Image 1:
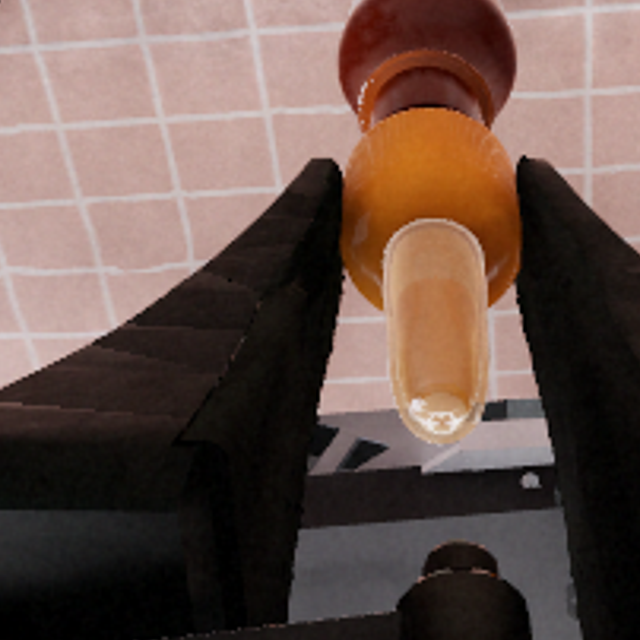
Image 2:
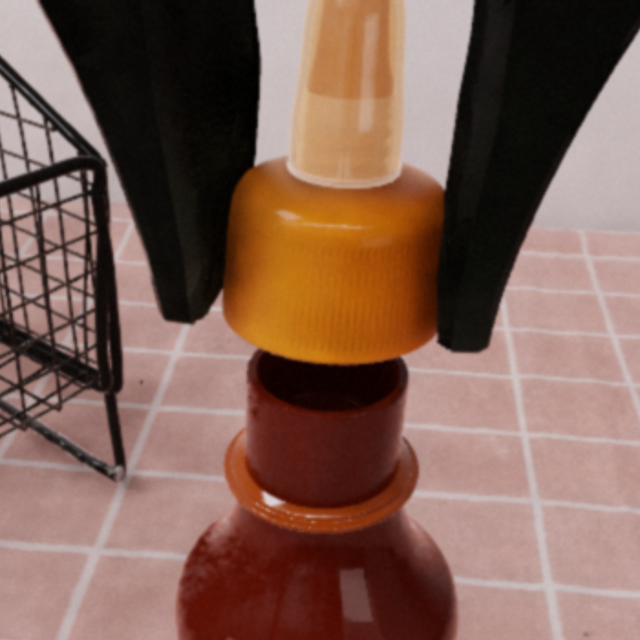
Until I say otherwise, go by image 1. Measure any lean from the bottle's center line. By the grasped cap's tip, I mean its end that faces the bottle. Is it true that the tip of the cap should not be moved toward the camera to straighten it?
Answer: No
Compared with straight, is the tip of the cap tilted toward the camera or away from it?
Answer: The tip is tilted 4° away from the camera.
